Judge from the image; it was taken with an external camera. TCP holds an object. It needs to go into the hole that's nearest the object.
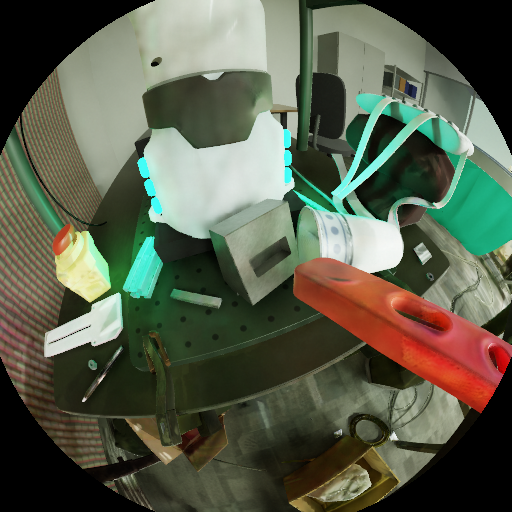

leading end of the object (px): [306, 272]
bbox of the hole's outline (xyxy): [248, 236, 291, 277]
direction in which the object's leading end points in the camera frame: [-0.58, -0.33, 0.75]
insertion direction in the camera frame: [-0.59, -0.30, 0.75]
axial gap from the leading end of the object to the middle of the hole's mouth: 34.9 mm
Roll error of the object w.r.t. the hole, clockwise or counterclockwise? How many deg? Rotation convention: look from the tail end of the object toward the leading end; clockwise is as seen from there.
19° clockwise
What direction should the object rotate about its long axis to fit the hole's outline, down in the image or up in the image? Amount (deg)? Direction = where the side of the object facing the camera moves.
19° down
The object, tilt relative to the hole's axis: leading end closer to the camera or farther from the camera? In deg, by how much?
0°
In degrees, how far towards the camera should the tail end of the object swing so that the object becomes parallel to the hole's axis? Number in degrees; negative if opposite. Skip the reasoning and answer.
0
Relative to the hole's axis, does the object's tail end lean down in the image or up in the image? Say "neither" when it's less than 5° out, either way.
neither
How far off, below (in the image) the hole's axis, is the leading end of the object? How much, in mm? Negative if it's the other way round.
-0.6
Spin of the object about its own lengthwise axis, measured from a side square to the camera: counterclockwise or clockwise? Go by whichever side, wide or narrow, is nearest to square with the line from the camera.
counterclockwise
